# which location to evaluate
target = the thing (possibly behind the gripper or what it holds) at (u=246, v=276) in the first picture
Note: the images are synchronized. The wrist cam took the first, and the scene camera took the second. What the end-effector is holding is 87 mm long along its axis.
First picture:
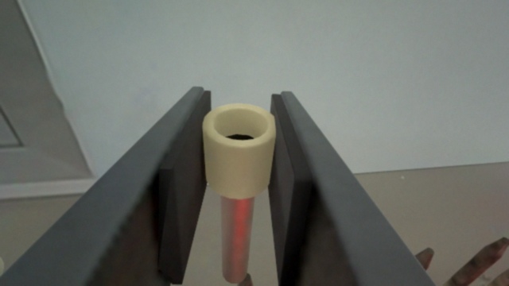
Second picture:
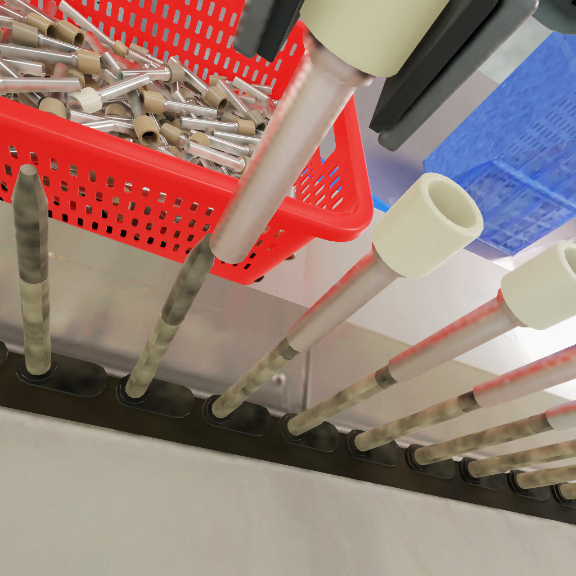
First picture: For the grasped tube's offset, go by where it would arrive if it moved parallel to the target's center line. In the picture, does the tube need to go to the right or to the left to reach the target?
It needs to go to the right.
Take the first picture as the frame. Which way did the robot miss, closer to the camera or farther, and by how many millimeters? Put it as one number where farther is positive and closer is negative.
+1.6 mm
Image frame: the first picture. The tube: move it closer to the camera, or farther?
Closer
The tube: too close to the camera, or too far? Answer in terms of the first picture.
Too far
